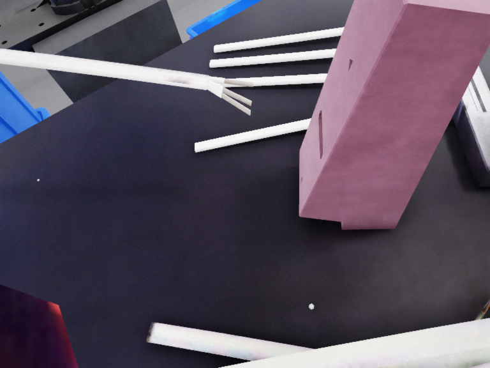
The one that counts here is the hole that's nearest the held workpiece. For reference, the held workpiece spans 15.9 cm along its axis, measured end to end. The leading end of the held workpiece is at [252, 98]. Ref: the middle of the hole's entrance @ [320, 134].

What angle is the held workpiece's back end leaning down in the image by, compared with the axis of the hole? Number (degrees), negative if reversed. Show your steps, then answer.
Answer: Leading end at [252, 98]
50 mm back along its center line: [131, 83]
If it were straight, that would be at [132, 82]
The difference has a component of 1.2 px down in the image
At about 2.51 px/mm, that's 1.2 / 2.51 = 0.5 mm
Its back end leans asin(0.5 / 50) = 1° that way, so its leading end points up in the image
Final answer: 1
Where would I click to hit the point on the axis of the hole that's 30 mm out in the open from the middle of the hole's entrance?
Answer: [250, 125]
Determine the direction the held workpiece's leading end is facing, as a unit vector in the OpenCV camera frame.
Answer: [0.99, 0.11, 0.02]
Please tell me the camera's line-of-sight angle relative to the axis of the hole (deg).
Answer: 77 degrees
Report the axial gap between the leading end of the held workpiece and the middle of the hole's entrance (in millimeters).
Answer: 31.0 mm
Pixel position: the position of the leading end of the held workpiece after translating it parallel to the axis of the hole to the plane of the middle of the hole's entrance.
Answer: [325, 107]
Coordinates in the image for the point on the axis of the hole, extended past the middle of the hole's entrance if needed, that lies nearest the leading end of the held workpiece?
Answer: [248, 124]
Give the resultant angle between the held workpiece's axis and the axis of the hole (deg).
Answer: 1 degree
